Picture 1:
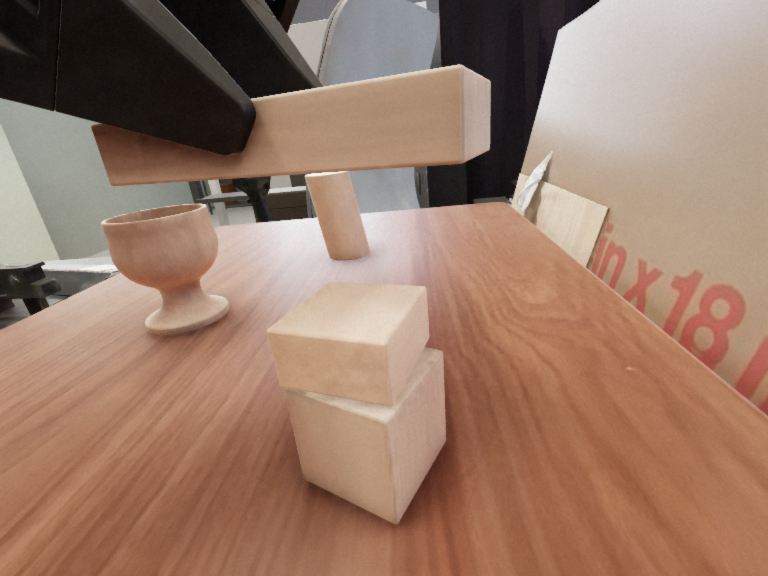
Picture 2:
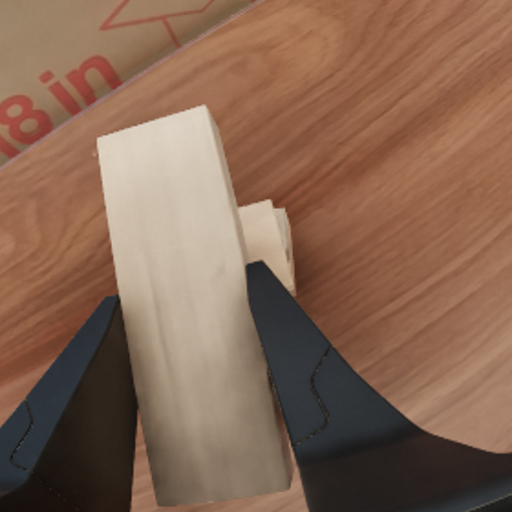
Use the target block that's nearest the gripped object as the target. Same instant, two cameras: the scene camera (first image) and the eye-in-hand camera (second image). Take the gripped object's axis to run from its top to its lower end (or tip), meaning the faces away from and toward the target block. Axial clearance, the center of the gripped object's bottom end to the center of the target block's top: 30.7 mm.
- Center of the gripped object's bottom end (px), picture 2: x=199, y=306
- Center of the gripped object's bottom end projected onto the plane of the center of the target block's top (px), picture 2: x=221, y=311
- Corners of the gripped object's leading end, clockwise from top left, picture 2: x=117, y=157, x=217, y=126, x=294, y=472, x=175, y=489
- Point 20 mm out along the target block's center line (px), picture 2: x=226, y=242

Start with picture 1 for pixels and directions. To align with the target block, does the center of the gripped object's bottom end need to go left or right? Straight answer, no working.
Right

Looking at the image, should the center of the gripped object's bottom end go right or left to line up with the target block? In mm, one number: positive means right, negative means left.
9.1
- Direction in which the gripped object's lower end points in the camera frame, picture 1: [0.09, 0.92, 0.37]

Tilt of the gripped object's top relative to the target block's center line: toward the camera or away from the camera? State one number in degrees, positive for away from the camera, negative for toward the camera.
0
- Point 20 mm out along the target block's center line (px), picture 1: x=339, y=221
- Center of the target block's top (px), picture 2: x=237, y=253
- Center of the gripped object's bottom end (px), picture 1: x=289, y=169
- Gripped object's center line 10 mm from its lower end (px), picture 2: x=189, y=304
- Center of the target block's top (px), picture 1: x=351, y=305

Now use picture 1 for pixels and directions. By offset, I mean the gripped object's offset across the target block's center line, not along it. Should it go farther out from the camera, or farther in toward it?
Farther in toward the camera, 16.0 mm.
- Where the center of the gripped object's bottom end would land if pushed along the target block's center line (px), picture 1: x=311, y=288

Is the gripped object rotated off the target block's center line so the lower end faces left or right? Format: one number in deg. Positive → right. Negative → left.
0

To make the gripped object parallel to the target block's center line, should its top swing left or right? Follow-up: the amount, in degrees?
0°
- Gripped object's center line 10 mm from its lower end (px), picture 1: x=281, y=124
